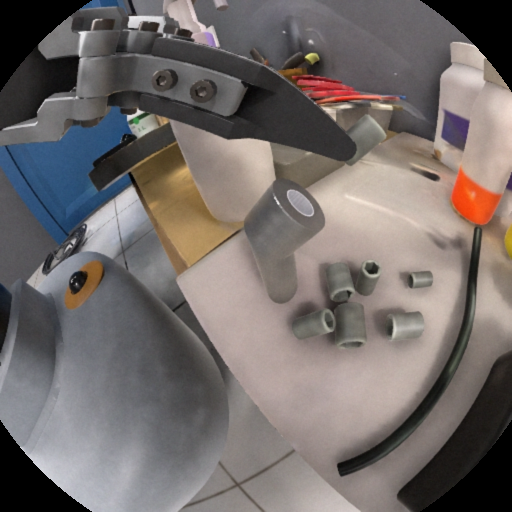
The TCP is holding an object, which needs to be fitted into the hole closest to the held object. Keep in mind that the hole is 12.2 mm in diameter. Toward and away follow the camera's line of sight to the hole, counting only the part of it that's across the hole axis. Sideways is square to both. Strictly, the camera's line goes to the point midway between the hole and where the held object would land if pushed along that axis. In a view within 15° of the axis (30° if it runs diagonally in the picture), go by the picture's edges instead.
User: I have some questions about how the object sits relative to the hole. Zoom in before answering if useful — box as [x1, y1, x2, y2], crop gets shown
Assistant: [240, 80, 420, 260]
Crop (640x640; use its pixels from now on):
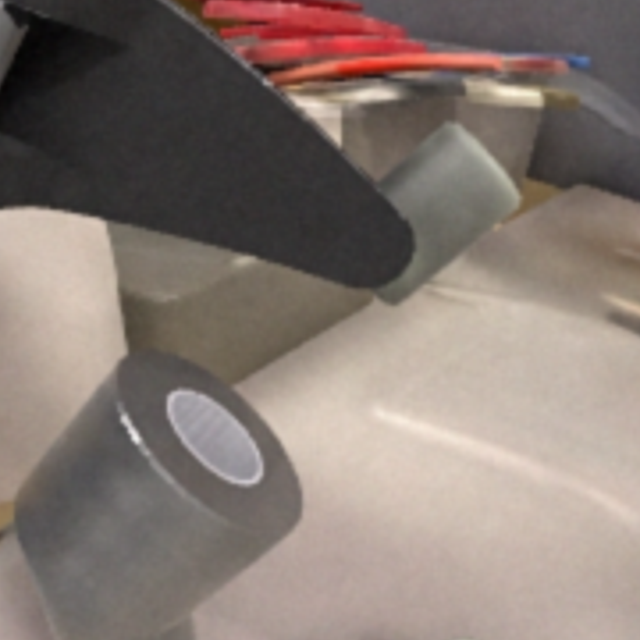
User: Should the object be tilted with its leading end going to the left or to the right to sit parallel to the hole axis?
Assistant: Right
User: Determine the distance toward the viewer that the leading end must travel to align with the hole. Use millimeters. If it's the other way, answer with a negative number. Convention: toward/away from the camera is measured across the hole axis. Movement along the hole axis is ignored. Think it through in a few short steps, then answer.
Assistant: Leading end at [357, 270], hole at [216, 435]
Gap along the axis ≈ 24.2 mm
Pushed straight in, it lands at [200, 430]
Its miss has a component of 6.9 px toward the viewer
Scale that way ≈ 4.1 px/mm
Offset = 6.9 / 4.1 = 1.7 mm
=> -1.7
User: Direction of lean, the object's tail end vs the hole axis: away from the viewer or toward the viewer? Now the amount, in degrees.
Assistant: 3° away
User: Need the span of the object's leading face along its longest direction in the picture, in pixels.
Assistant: 106
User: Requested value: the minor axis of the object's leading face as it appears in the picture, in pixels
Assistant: 11
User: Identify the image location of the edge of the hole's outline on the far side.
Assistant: [232, 418]
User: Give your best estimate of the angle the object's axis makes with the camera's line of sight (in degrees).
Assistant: 84
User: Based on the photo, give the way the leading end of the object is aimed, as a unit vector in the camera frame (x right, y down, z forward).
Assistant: [-0.59, 0.46, 0.67]
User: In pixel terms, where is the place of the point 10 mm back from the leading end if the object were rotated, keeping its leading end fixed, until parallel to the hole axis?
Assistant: [430, 197]
